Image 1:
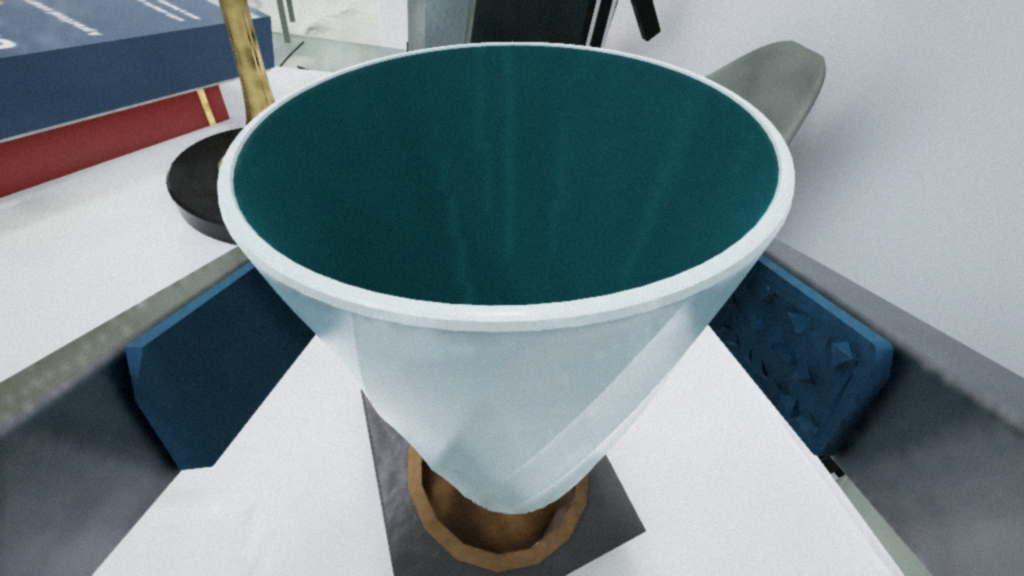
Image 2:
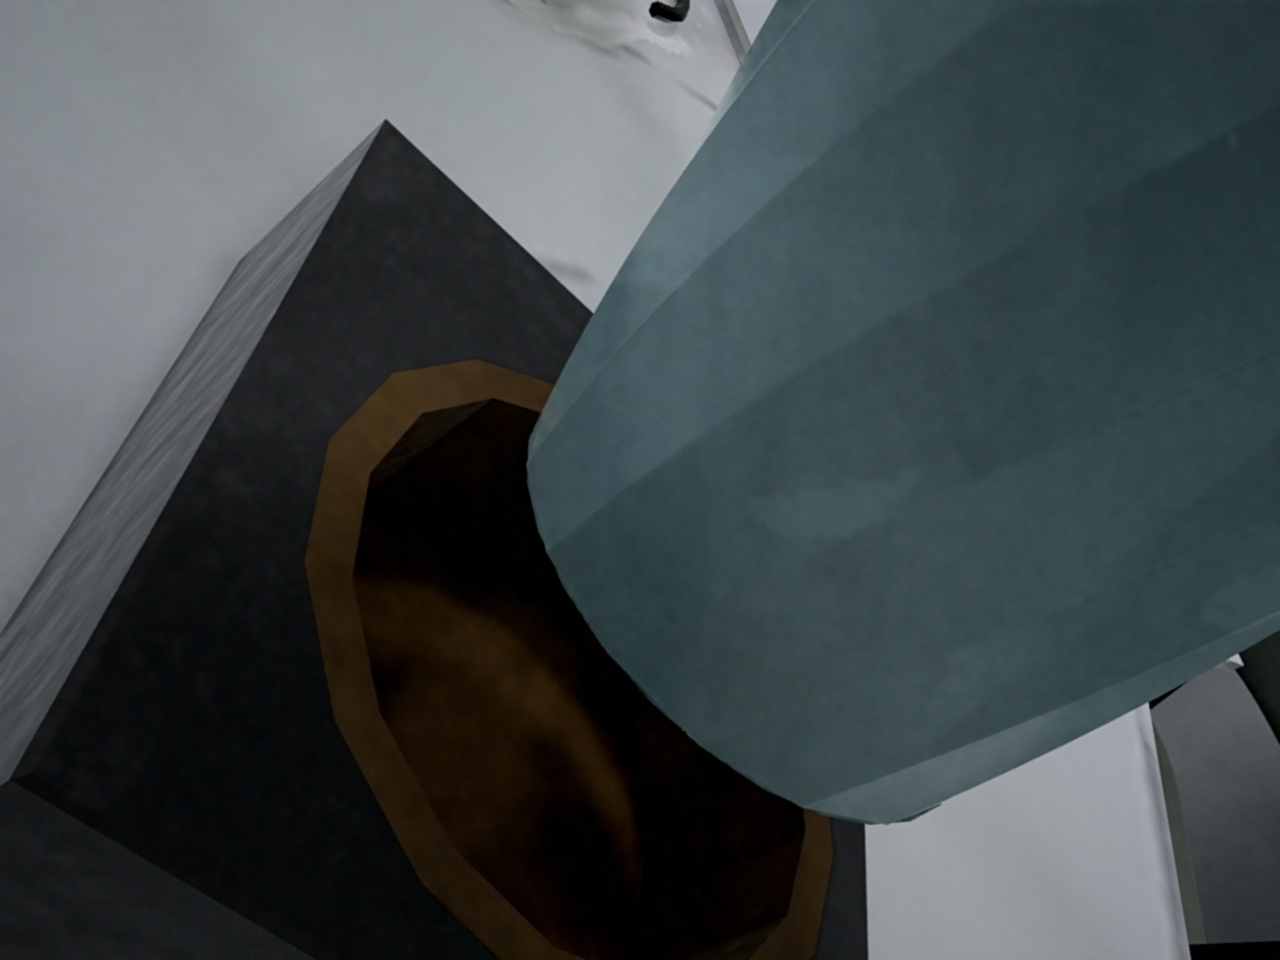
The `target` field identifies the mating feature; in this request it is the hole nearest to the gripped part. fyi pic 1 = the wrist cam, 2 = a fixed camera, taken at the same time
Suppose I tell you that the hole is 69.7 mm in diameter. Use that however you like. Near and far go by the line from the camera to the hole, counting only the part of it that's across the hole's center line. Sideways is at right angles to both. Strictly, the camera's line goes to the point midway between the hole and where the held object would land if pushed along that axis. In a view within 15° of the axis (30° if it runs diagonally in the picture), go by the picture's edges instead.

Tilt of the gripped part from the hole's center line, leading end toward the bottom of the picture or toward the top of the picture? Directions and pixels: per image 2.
Down
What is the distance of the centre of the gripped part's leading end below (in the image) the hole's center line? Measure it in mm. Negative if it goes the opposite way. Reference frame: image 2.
0.0
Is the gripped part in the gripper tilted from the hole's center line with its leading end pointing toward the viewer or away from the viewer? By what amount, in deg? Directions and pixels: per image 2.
Away, 2 degrees
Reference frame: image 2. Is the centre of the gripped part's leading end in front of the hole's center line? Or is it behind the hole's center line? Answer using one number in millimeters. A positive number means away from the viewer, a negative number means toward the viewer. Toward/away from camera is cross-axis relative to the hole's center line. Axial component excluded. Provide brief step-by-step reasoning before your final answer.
Image 2: leading end at (758, 581), hole at (607, 668)
Image 1: leading end at (513, 432), hole at (501, 457)
Let g be the gap along the axis, d the offset away from image 2's camera, and s the offset downward in image 2
s ≈ 0.0 mm
In image 2 it looks 18.4 mm out along the axis: 0.82 g + 0.58 d = 18.4
In image 1 it looks 10.3 mm out along the axis: 0.35 g + 0.9 d + 0.27 s = 10.3
Solving: g = 19.8 mm, d = 3.7 mm
Final answer: +3.7
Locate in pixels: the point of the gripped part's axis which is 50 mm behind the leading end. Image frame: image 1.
(511, 367)
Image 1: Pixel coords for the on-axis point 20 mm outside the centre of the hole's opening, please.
(511, 441)
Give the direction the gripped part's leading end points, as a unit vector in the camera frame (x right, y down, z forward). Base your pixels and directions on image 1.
[0.01, 0.68, 0.73]
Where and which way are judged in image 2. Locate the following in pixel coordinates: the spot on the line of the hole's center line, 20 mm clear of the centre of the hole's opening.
(744, 589)
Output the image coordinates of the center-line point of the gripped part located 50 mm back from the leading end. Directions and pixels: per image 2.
(1112, 233)
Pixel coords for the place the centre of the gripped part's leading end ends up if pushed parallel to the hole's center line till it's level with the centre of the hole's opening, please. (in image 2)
(623, 658)
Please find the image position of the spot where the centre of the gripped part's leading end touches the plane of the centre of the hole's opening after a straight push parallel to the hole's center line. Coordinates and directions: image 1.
(503, 449)
